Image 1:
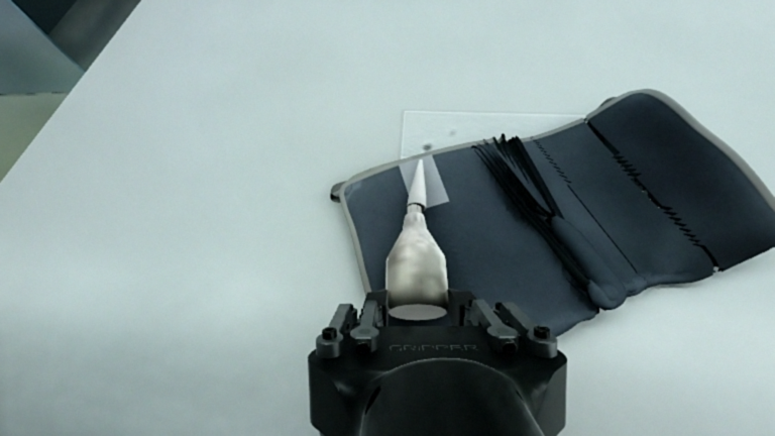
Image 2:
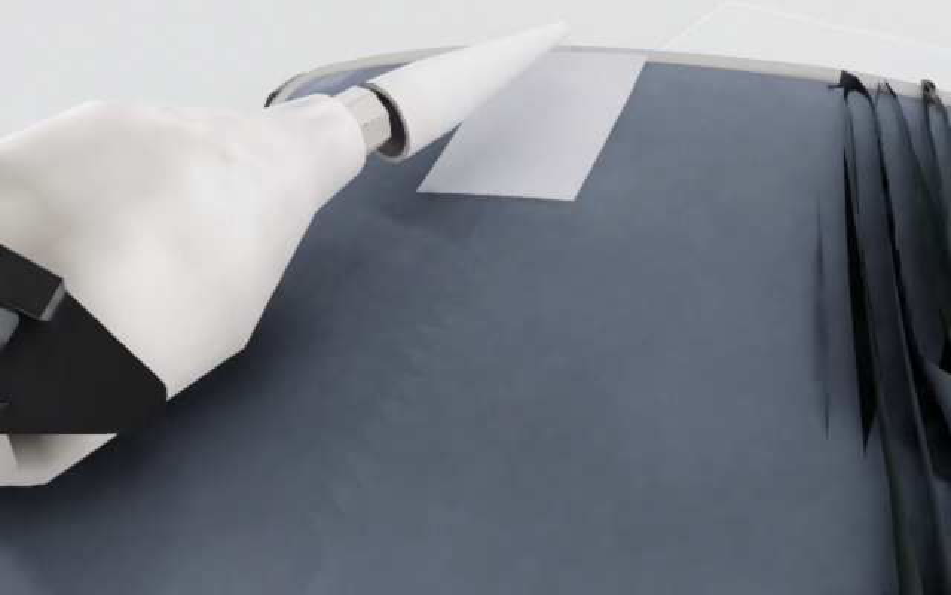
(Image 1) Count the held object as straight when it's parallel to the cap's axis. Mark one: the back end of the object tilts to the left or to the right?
right
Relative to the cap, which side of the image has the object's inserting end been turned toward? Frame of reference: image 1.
Left
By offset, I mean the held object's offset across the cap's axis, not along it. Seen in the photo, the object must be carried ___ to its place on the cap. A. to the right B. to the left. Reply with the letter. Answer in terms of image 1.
A
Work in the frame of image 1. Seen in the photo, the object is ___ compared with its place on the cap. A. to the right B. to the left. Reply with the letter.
B
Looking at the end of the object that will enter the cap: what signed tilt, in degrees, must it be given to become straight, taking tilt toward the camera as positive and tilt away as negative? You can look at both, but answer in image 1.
2°
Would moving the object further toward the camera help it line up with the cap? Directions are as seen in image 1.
No
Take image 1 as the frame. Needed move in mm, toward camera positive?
-1.4 mm
